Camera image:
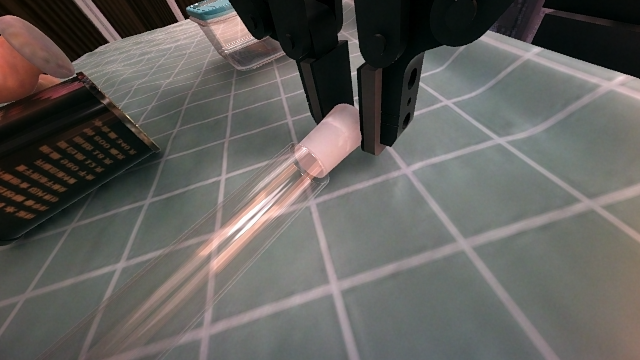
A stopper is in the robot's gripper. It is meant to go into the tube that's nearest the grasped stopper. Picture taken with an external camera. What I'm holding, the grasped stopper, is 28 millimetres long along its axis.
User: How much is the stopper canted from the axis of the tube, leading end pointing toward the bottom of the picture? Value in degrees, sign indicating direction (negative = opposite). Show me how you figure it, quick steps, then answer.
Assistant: Leading end at (308, 163)
20 mm back along its center line: (339, 134)
If it were straight, that would be at (339, 134)
The difference has a component of 0.0 px toward the top of the picture
At about 2.34 px/mm, that's 0.0 / 2.34 = 0.0 mm
Its tail end leans asin(0.0 / 20) = 0° that way
So: 0
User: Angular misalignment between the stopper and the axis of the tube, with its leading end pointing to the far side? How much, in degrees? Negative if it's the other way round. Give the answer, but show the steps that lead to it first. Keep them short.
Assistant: Leading end at (308, 163)
20 mm back along its center line: (339, 134)
If it were straight, that would be at (339, 134)
The difference has a component of 0.1 px to the far side
At about 1.41 px/mm, that's 0.1 / 1.41 = 0.1 mm
Its tail end leans asin(0.1 / 20) = 0° that way
So: 0
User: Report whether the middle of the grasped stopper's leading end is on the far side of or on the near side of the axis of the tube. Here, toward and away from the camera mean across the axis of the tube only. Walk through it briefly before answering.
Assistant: Leading end at (308, 163), tube at (308, 164)
Gap along the axis ≈ 2.3 mm
Pushed straight in, it lands at (304, 167)
Its miss has a component of 4.6 px to the far side
Scale that way ≈ 1.07 px/mm
Offset = 4.6 / 1.07 = 4.3 mm
So: Far side
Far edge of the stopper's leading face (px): (302, 168)
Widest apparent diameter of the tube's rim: 50 px
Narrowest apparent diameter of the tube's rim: 20 px
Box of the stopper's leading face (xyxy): [293, 146, 324, 178]
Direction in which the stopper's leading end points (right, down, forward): [-0.64, 0.66, -0.40]
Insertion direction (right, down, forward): [-0.64, 0.66, -0.40]
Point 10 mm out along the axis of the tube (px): (325, 148)
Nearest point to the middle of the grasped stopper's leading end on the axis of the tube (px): (312, 160)
